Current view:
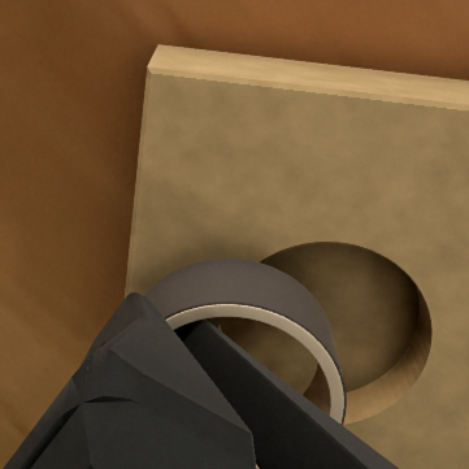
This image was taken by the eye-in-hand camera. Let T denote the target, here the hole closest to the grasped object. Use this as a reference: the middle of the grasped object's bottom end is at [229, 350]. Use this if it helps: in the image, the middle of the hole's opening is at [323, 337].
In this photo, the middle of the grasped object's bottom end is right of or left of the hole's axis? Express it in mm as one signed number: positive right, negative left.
-20.4
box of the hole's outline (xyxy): [218, 242, 431, 425]
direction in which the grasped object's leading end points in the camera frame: [0.09, -0.32, 0.94]
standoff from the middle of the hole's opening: 1.8 mm
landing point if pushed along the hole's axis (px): [229, 345]
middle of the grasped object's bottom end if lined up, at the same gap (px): [324, 342]
